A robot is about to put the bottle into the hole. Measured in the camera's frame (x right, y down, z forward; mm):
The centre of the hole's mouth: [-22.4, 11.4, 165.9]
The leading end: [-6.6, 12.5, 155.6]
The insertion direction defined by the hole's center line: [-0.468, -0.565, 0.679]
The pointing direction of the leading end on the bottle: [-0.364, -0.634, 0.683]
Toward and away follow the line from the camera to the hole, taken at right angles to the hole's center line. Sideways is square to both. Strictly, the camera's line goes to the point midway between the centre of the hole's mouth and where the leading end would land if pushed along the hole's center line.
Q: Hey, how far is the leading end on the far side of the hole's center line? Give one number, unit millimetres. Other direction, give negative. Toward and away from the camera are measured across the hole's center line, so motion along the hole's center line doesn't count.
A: -1.9
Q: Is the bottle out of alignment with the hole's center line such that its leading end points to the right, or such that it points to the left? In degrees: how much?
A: 7.2 degrees right
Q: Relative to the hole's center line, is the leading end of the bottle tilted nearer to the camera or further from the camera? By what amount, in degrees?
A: 0.5 degrees nearer
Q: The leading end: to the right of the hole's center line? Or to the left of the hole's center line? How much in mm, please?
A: 11.3 mm right
